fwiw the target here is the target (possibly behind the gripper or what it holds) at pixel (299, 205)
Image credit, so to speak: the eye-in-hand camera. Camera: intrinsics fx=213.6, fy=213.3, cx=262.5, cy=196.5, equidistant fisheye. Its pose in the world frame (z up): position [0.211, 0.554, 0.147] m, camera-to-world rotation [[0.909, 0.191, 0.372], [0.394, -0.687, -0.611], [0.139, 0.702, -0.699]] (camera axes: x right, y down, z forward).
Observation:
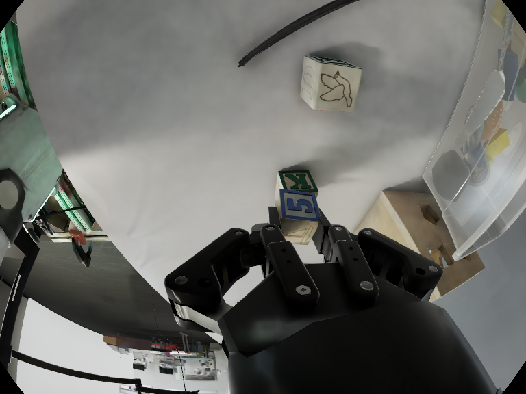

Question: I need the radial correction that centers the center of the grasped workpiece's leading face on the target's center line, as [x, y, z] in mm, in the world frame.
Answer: [8.8, -2.1, 0.0]

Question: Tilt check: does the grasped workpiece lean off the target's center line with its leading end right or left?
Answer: right

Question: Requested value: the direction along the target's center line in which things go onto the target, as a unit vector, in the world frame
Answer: [0.00, 0.00, -1.00]

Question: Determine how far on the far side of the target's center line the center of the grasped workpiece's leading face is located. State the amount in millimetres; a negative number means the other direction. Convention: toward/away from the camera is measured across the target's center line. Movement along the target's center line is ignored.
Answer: -7.4

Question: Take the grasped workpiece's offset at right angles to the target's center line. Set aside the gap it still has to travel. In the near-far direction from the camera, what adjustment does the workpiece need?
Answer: Move it farther from the camera.

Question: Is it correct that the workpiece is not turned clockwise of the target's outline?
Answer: No

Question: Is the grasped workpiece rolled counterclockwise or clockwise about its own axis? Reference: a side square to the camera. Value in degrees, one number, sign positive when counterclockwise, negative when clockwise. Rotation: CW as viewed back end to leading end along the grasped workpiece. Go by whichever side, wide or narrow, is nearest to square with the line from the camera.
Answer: -21

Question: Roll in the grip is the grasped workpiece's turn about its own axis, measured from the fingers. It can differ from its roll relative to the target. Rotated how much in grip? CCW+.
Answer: -8°

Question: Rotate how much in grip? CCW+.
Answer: +8°

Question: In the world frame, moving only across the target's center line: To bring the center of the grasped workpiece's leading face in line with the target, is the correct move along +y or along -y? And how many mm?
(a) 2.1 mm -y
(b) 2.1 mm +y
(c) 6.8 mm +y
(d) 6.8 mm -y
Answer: a

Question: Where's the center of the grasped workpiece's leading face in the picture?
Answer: x=292, y=204

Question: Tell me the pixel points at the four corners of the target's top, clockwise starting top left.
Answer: x=284, y=193, x=319, y=191, x=311, y=215, x=280, y=218

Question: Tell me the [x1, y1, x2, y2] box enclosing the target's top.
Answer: [280, 191, 319, 218]

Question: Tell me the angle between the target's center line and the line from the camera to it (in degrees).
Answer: 50°

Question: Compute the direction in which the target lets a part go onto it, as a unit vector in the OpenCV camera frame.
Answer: [-0.14, -0.70, 0.70]

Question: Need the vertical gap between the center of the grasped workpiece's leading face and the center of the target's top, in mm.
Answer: 2.3 mm

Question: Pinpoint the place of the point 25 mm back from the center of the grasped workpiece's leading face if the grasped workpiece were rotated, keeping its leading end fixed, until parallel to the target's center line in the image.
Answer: x=299, y=228

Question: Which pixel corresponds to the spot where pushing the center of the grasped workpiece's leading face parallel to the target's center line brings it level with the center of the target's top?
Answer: x=291, y=202
